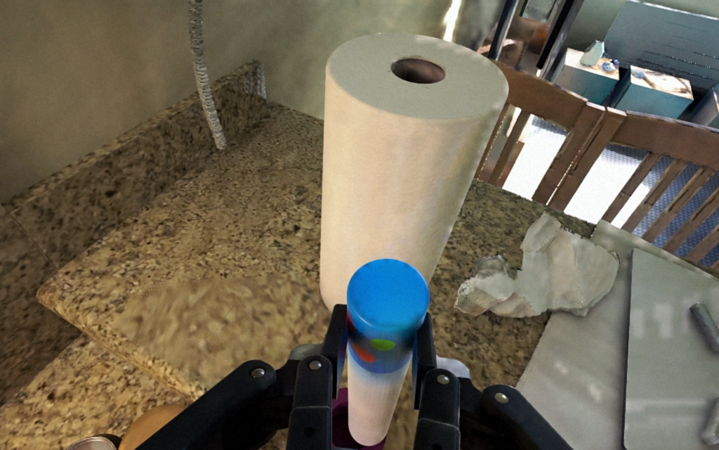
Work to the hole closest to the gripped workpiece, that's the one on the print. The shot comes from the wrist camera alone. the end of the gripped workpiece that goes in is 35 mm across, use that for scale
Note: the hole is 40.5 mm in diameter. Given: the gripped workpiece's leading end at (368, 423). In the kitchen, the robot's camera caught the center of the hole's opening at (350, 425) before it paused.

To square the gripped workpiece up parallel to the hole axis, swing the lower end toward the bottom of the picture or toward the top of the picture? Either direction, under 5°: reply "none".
none

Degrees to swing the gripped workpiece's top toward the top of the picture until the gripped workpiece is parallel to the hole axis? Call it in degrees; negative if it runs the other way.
2

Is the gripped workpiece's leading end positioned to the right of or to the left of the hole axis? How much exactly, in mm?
Right, 15 mm

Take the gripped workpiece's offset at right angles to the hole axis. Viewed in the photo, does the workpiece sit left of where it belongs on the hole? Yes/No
No

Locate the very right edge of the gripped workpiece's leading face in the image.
(388, 423)

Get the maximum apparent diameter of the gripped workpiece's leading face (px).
44 px

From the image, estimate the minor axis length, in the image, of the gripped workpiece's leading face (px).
40 px

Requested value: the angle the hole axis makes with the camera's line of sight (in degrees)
15°

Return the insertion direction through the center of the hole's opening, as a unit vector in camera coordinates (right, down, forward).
[-0.10, 0.67, 0.74]

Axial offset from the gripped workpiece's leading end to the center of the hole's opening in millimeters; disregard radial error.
Hard to tell when looking along the axis: roughly 0 to 36 mm. A side view would help.

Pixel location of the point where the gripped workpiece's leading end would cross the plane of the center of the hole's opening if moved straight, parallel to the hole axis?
(367, 425)

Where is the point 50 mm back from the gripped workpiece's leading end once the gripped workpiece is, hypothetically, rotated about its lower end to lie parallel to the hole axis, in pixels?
(376, 405)
